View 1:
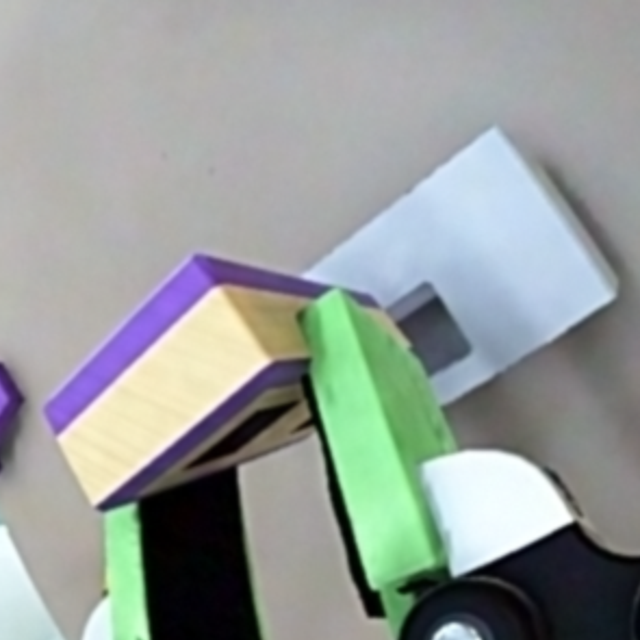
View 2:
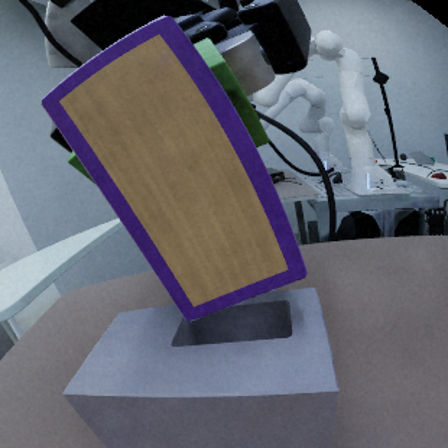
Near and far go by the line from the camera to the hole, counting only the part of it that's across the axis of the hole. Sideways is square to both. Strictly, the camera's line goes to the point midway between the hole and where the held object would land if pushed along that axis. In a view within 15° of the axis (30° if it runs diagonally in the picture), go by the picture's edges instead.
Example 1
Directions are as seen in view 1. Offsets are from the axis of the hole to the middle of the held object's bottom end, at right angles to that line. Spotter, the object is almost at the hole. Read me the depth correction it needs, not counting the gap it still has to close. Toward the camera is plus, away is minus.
+7 mm
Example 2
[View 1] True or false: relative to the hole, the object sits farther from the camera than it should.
True
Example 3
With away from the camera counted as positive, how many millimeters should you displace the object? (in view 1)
-7 mm
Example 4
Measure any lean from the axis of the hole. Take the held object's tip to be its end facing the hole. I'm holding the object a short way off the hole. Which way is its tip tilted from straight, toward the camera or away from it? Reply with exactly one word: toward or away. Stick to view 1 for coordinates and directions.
away
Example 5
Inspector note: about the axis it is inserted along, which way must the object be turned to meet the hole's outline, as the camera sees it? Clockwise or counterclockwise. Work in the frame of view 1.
clockwise
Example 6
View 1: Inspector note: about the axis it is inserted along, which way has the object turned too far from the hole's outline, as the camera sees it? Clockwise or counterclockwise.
counterclockwise
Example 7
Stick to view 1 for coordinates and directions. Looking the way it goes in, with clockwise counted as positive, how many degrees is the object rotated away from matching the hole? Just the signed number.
-8
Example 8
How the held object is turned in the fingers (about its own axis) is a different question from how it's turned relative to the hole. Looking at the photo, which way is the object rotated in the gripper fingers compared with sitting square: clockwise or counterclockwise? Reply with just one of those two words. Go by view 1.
counterclockwise
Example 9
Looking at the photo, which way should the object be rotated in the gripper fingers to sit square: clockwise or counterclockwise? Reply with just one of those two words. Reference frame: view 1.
clockwise
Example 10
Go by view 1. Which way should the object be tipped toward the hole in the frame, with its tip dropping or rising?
rising
